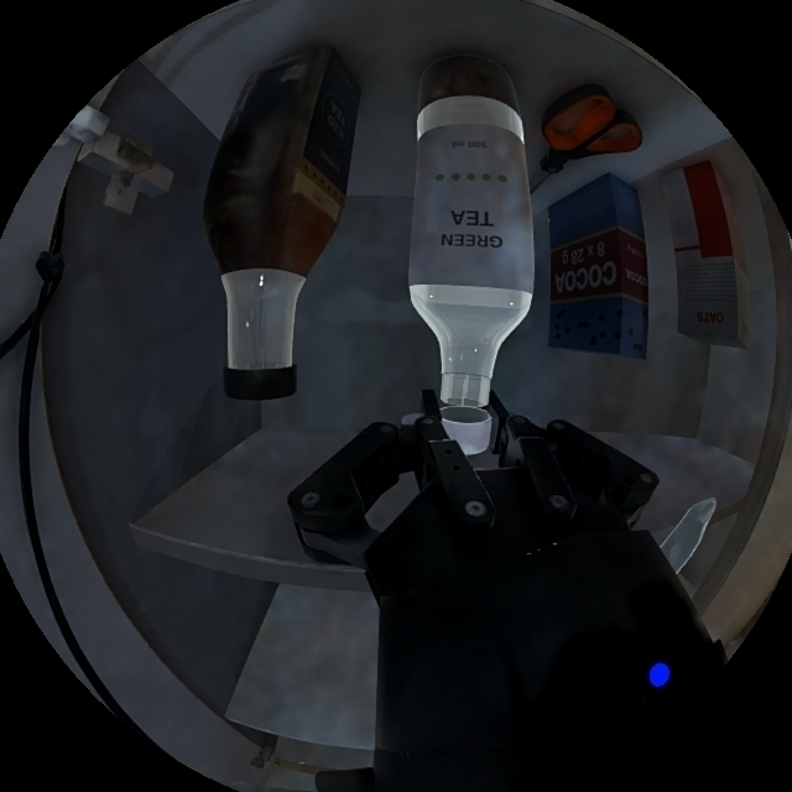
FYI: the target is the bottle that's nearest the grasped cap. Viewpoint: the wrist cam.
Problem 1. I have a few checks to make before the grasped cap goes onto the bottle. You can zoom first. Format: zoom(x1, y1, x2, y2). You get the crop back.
zoom(380, 360, 510, 490)
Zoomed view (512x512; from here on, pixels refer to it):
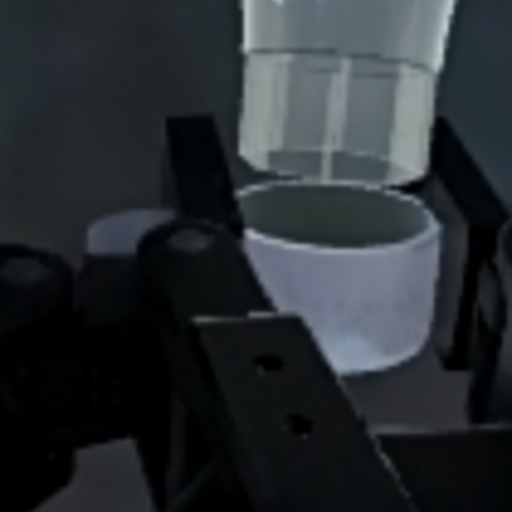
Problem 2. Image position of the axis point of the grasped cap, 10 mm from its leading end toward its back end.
(324, 282)
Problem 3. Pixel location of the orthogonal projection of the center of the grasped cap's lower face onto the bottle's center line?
(326, 212)
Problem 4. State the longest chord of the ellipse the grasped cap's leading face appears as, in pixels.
226
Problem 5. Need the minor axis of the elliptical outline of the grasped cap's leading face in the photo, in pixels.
72
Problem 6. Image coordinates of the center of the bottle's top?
(331, 164)
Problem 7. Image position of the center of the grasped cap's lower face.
(329, 213)
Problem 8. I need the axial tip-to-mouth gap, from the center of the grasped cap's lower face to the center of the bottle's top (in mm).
6.5
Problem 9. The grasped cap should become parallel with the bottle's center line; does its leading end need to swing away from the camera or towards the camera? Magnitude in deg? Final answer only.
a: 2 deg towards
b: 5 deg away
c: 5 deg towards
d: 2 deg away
b
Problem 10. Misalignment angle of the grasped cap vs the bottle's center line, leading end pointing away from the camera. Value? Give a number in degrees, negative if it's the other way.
-5
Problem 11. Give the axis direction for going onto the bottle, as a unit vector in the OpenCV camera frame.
[0.06, -0.98, -0.19]
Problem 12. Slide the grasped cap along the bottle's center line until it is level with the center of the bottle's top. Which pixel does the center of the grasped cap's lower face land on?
(335, 165)
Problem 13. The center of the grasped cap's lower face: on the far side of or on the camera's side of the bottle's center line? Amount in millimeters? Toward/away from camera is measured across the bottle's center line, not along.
Unclear from this view: probably between 6.0 mm to the camera's side and 9.0 mm to the far side. A closer look or another angle would help.
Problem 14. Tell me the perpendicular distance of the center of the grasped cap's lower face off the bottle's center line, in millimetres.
0.5
